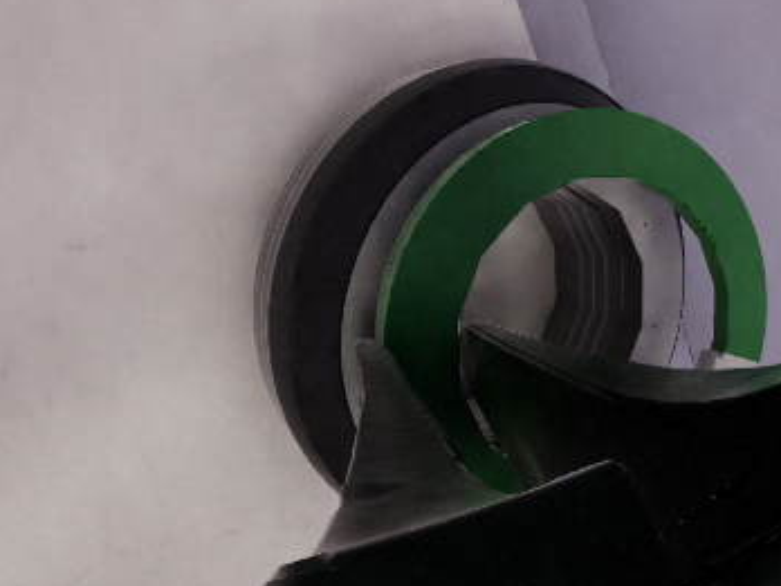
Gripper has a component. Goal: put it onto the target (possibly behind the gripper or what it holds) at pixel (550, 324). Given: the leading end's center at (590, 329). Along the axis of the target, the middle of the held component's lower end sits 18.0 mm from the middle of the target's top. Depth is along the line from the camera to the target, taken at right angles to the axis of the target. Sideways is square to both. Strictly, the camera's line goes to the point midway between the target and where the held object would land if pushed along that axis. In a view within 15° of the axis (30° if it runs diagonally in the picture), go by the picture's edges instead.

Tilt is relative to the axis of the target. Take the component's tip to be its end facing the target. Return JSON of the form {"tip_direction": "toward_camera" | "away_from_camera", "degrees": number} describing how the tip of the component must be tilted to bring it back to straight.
{"tip_direction": "toward_camera", "degrees": 14}

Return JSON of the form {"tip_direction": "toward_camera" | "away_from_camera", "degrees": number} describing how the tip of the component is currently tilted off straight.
{"tip_direction": "away_from_camera", "degrees": 14}

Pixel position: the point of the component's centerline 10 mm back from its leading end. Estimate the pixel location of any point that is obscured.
(609, 335)

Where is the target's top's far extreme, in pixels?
(672, 364)

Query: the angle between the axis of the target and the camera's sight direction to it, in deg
43°

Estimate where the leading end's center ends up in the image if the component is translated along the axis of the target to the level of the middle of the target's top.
(550, 315)

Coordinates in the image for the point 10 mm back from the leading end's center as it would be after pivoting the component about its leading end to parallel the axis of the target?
(615, 337)
